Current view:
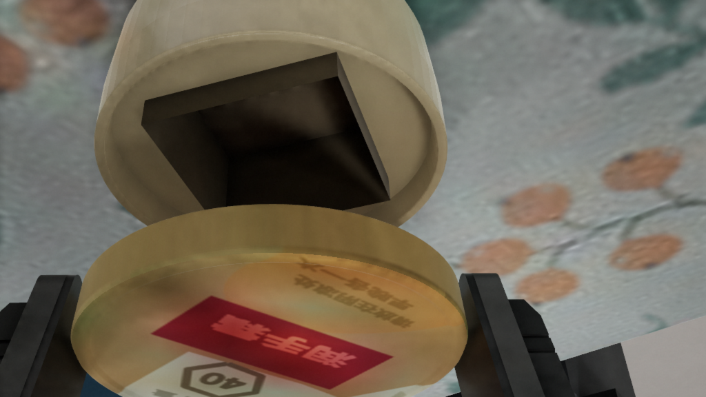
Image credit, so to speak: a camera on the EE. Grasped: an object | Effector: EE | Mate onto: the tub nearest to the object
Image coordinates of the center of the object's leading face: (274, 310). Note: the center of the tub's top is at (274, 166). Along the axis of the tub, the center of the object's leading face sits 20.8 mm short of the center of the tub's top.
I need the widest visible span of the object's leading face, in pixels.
378 px

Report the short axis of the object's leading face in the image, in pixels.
180 px

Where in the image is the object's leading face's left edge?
(83, 310)

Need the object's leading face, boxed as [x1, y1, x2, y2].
[80, 202, 458, 383]

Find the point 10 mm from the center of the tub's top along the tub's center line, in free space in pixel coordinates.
(273, 207)

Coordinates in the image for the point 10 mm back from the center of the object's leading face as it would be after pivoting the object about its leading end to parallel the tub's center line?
(273, 355)

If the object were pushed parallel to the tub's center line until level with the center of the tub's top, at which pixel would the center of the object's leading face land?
(275, 225)

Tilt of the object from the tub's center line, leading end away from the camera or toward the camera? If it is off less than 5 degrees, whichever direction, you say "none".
none

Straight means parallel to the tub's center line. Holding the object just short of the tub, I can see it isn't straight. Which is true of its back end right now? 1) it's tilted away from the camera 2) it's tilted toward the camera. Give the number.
1

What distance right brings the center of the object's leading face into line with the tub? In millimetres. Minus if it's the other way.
-0.4

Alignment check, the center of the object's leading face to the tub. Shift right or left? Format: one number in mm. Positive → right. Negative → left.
-0.4

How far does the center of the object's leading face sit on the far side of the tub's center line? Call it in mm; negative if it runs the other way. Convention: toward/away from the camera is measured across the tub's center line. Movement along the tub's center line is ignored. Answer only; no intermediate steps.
19.8

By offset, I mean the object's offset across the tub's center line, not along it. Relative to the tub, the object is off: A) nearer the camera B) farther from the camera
B
